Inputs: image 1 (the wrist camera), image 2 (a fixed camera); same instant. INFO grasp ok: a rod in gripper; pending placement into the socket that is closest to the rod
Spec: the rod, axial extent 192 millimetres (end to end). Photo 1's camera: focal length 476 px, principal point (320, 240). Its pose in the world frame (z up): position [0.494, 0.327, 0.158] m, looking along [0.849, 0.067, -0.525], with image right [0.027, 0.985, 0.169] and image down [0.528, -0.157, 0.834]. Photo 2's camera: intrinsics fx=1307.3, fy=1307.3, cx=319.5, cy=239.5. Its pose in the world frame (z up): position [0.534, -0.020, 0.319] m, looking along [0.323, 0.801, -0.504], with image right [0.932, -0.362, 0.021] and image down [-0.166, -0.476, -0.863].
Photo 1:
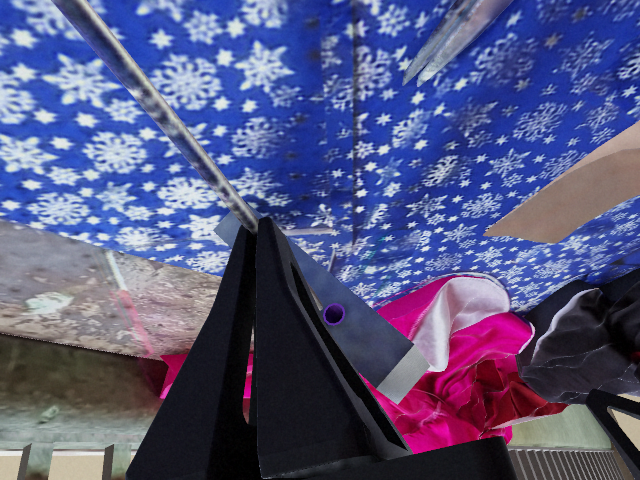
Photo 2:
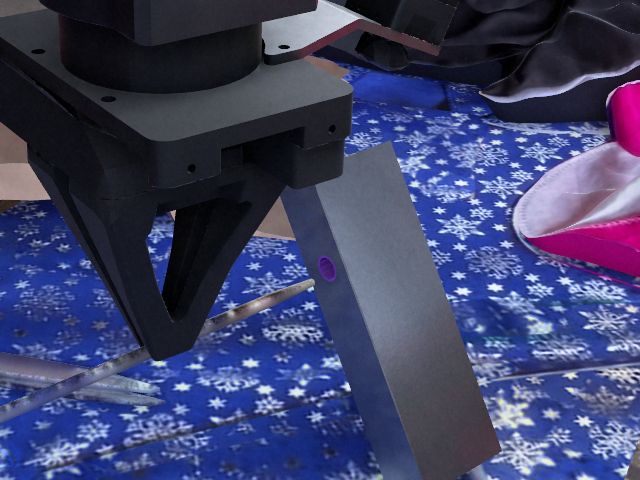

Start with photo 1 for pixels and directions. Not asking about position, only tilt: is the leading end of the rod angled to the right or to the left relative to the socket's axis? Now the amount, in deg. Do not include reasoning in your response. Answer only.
left, 3°
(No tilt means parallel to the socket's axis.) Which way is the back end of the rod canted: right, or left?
It's canted right.
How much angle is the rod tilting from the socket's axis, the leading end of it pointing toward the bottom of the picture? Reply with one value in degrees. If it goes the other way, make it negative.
3
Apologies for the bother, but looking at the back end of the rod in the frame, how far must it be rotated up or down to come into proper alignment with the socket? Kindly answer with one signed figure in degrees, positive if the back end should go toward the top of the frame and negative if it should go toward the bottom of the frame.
-3°
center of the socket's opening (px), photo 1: (334, 314)
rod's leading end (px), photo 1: (320, 308)
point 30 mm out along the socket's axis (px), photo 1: (307, 288)
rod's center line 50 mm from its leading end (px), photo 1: (273, 250)
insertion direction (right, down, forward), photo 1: [0.36, 0.45, 0.82]
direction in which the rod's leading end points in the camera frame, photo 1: [0.31, 0.49, 0.81]
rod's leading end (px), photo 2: (314, 281)
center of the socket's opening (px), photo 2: (327, 268)
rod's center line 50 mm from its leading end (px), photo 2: (192, 333)
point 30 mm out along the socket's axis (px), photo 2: (260, 297)
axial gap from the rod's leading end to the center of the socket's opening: 8 mm
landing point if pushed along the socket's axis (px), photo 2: (332, 273)
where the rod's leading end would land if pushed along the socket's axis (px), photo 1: (327, 314)
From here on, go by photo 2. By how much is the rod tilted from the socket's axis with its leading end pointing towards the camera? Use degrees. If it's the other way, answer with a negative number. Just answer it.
4
